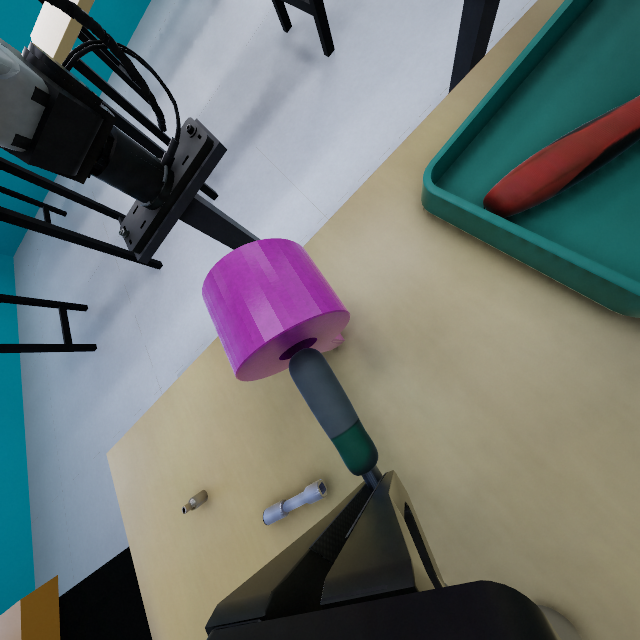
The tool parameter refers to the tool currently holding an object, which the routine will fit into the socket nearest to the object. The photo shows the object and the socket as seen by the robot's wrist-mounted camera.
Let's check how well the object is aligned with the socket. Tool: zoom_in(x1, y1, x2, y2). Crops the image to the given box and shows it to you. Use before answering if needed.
zoom_in(220, 300, 390, 470)
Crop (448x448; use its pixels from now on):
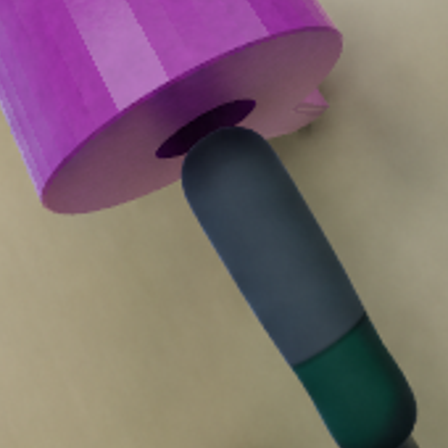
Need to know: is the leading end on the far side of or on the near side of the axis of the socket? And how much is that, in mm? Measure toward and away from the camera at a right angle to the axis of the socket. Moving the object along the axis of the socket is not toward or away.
Hard to tell from this view: probably between 7.0 mm to the near side and 3.0 mm to the far side. A closer look or another angle would help.
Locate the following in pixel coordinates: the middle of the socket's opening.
x=207, y=129
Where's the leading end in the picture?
x=209, y=136
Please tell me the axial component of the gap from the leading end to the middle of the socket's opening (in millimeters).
1.2 mm
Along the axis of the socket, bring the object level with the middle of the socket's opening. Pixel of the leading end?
x=206, y=131
